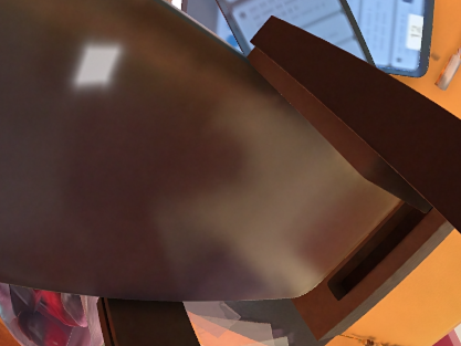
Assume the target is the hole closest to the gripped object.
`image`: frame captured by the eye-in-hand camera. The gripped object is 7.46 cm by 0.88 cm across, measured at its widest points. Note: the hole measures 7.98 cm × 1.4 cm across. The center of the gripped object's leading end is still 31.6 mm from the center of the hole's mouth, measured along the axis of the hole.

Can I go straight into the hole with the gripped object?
Yes. It's lined up and straight, so slide it straight in.
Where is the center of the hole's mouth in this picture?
(379, 246)
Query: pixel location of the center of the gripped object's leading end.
(351, 241)
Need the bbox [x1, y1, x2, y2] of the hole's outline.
[325, 184, 439, 301]
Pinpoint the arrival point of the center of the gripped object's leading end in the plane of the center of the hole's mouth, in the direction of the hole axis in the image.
(379, 246)
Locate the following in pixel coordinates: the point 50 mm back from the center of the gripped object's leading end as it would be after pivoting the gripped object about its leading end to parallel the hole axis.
(276, 225)
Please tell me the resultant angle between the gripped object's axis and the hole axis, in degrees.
1.3°
